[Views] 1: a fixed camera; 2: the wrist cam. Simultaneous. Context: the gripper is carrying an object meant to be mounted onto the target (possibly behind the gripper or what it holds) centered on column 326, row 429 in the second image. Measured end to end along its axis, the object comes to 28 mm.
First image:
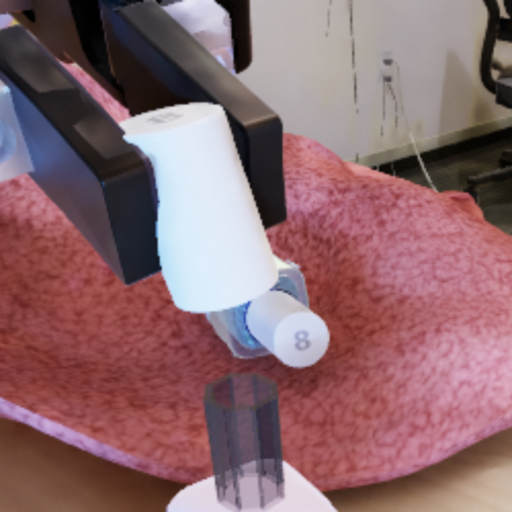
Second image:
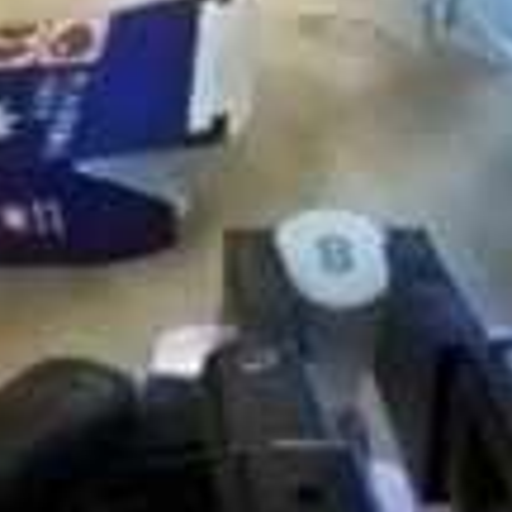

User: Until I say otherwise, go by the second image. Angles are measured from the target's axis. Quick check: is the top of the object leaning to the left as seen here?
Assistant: No.

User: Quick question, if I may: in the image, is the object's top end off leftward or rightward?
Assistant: It is off 11° rightward.

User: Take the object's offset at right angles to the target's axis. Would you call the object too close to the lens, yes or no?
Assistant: Yes

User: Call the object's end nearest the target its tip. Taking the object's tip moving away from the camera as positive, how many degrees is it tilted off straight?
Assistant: 8°

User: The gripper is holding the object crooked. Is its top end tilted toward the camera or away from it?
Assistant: toward

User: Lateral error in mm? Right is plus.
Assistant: -0.9 mm

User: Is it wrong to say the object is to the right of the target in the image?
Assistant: Yes

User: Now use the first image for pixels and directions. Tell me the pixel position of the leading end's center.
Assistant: (227, 287)

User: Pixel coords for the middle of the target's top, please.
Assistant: (241, 390)

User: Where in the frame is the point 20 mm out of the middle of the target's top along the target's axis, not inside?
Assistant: (230, 287)

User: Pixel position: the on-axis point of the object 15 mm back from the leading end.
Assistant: (195, 200)

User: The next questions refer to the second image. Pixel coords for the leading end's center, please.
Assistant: (312, 366)

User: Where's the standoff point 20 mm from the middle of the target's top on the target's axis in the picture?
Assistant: (315, 347)

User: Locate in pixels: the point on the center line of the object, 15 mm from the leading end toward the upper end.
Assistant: (324, 308)

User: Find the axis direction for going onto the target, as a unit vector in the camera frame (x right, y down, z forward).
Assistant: [0.17, 0.79, 0.58]

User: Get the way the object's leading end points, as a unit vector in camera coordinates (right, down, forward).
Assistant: [-0.02, 0.72, 0.70]

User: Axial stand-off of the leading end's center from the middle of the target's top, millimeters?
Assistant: 18.9 mm

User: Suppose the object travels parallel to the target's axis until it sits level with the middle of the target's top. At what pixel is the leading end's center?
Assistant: (322, 442)

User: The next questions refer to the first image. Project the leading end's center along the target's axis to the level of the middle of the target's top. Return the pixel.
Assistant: (237, 383)

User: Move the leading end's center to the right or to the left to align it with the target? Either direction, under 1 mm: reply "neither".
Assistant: neither
